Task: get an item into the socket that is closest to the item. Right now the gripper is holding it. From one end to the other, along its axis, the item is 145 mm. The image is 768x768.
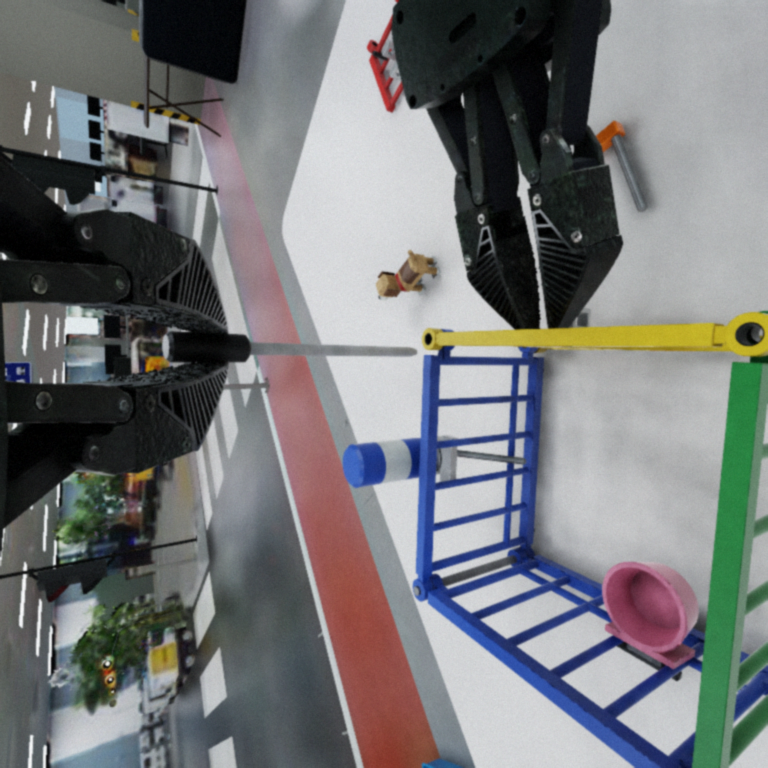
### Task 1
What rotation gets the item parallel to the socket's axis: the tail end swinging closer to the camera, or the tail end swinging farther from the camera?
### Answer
farther

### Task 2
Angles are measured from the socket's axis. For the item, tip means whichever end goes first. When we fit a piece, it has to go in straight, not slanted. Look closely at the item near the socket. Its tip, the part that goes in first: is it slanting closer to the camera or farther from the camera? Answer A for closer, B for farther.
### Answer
B
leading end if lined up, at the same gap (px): (417, 338)
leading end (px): (415, 352)
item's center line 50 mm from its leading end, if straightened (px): (343, 350)
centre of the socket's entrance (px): (428, 339)
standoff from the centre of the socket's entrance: 8.5 mm
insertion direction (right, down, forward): [0.85, -0.02, 0.53]
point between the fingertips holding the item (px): (213, 347)
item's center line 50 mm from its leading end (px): (350, 350)

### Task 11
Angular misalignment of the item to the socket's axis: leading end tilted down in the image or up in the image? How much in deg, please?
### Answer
0°

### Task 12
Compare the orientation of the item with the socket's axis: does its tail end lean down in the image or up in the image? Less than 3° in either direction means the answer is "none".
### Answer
none
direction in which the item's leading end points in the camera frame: [0.76, -0.03, 0.65]
